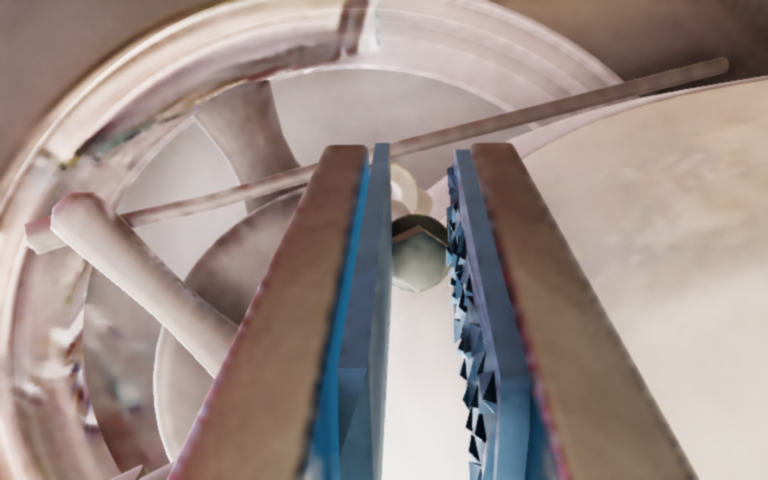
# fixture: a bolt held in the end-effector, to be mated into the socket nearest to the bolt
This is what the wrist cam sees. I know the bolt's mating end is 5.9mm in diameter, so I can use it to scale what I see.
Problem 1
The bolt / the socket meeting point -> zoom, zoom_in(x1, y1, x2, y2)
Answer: zoom_in(340, 160, 440, 260)
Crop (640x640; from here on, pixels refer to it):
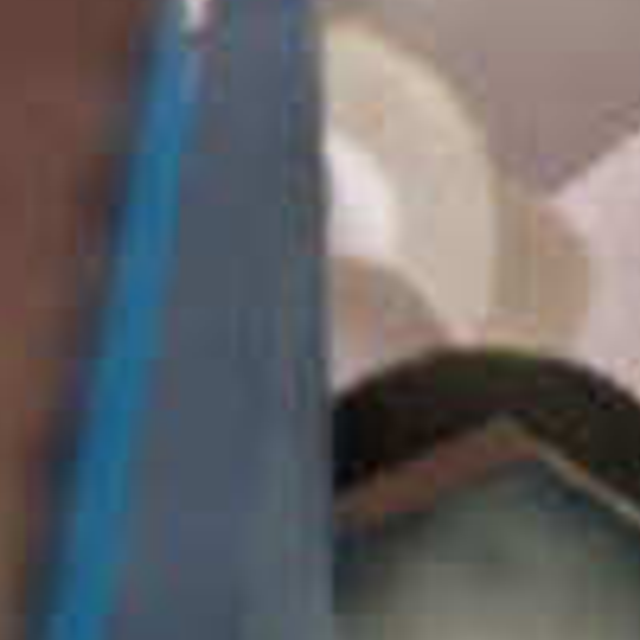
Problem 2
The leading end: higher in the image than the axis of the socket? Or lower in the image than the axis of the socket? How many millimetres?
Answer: lower, 2.8 mm
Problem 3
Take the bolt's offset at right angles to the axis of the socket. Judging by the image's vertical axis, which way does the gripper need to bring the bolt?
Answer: Up
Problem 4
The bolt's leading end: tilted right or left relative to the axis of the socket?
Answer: left
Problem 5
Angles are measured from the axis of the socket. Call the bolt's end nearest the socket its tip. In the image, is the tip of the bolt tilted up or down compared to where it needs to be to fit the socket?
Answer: up
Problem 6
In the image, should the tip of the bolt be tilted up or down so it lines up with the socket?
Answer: down
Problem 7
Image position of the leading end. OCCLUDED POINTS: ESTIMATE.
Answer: (342, 346)
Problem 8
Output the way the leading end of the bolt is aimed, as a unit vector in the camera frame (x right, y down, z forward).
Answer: [-0.08, -0.21, 0.97]
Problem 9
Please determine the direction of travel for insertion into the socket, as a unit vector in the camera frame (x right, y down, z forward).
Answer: [-0.05, -0.14, 0.99]
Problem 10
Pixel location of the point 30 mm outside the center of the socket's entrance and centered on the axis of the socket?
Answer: (347, 309)
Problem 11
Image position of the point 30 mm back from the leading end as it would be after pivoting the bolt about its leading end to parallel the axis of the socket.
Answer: (423, 465)
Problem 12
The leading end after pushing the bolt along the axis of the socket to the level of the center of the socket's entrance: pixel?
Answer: (321, 314)
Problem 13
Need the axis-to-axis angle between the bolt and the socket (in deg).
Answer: 5°
